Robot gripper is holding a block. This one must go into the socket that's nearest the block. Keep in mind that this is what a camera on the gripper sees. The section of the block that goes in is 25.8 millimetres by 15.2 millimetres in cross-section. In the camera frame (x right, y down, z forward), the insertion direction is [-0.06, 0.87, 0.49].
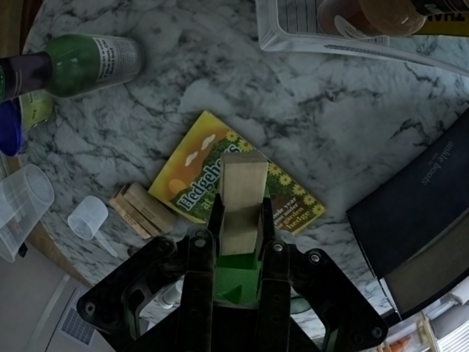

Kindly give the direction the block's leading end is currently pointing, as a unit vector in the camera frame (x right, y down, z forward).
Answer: [-0.04, 0.87, 0.50]
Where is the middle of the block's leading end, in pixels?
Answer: [235, 247]
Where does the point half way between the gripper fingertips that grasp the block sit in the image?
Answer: [242, 206]
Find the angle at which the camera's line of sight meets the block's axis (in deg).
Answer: 41 deg
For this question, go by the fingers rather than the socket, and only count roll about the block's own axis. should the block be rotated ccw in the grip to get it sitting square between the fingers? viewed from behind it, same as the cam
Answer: no
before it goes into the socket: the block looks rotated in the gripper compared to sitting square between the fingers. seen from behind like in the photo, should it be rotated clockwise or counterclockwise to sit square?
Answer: clockwise
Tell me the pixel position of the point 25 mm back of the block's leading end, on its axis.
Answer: [237, 224]
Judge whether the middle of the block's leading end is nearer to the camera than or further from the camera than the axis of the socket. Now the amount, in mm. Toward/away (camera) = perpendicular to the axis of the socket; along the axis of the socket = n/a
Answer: further, 9.6 mm
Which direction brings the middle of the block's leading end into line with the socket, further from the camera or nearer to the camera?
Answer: nearer
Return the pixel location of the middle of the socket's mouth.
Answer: [235, 257]
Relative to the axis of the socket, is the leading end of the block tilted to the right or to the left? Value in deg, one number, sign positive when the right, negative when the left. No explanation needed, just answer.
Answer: 1
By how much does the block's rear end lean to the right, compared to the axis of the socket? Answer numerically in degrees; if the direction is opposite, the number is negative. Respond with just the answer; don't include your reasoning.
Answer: -1
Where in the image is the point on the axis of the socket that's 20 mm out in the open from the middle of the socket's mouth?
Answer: [237, 239]
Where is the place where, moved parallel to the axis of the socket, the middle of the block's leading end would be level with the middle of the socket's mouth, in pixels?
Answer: [235, 248]
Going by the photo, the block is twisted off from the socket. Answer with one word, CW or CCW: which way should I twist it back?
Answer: CW
